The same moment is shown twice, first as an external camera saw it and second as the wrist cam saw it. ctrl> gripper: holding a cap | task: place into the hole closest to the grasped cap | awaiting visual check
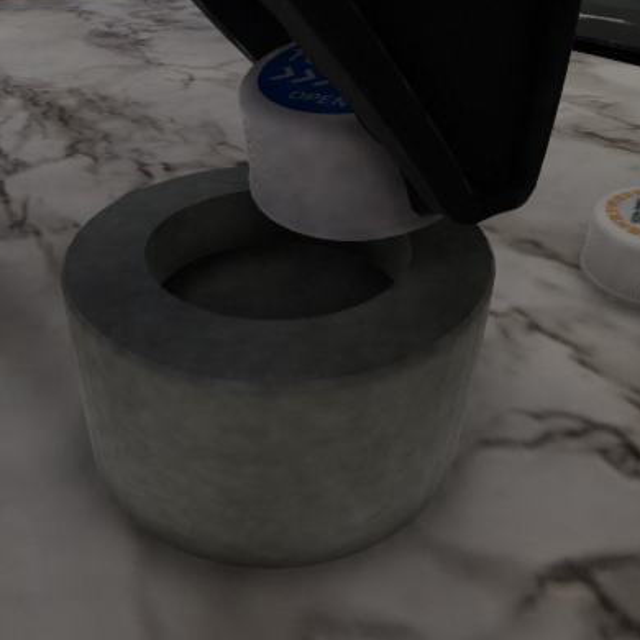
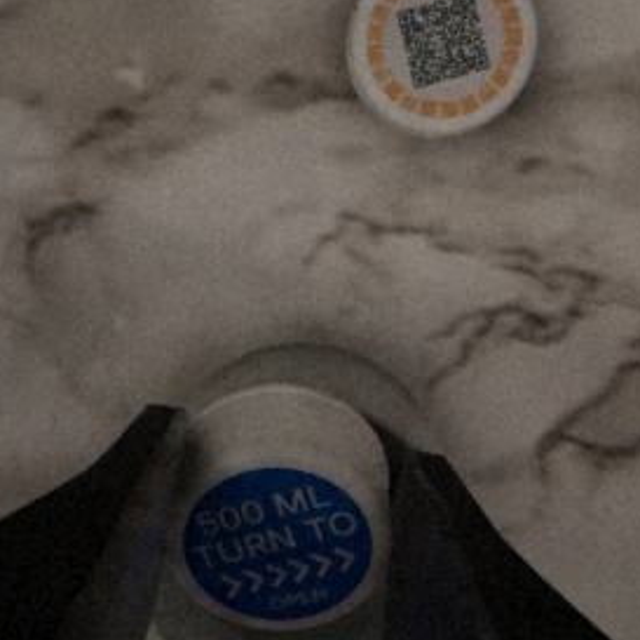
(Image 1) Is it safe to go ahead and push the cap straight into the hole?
Not yet. Tilt the cap's back end 7° to the right and 10° further from the camera, pivoting on its leading end. Move the cap 10.9 mm to the left and 11.5 mm nearer to the camera. Then guide it straight in.
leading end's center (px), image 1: [364, 168]
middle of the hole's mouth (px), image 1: [277, 242]
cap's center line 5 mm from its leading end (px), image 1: [362, 135]
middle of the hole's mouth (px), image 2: [292, 558]
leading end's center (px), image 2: [280, 476]
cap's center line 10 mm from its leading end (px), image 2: [278, 521]
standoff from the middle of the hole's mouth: 5.1 mm
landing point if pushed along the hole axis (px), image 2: [283, 462]
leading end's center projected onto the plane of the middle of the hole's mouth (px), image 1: [363, 202]
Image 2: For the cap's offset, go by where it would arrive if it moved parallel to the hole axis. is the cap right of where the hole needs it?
no
